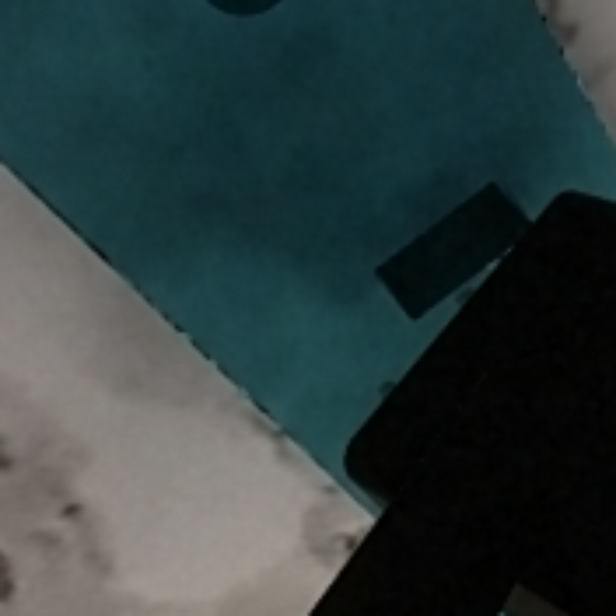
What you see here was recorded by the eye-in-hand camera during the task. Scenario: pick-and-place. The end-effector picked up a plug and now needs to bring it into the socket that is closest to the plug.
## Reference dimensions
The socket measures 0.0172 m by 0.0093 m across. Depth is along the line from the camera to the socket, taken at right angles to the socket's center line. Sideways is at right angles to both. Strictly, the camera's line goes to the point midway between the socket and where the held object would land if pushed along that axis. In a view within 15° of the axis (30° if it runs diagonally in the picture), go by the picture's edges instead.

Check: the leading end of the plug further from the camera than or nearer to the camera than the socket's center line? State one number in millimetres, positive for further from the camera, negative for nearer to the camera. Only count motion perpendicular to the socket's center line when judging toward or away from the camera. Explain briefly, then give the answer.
Leading end at [428, 349], socket at [456, 249]
Gap along the axis ≈ 8.3 mm
Pushed straight in, it lands at [398, 307]
Its miss has a component of 11.4 px further from the camera
Scale that way ≈ 6.9 px/mm
Offset = 11.4 / 6.9 = 1.7 mm
So: 1.7

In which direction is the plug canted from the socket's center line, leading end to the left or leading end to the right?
Left

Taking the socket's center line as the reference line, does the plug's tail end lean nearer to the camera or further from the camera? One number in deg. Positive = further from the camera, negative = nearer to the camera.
-8

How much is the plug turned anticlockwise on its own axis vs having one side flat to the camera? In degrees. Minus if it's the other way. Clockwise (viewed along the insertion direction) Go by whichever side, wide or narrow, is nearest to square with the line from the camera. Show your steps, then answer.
Across its leading end, its midline runs from [384, 401] to [470, 299]
Square to the camera, that would run from [399, 411] to [457, 288]
So it's rolled about 19° clockwise
So: -19

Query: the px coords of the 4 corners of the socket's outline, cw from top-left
[371, 272], [500, 175], [535, 228], [413, 322]

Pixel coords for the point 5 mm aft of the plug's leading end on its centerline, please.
[456, 362]

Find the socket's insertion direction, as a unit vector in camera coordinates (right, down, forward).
[-0.49, -0.52, 0.70]

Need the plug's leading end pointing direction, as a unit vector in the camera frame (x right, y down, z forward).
[-0.67, -0.22, 0.71]

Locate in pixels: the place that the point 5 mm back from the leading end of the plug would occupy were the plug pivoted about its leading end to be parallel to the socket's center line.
[447, 376]
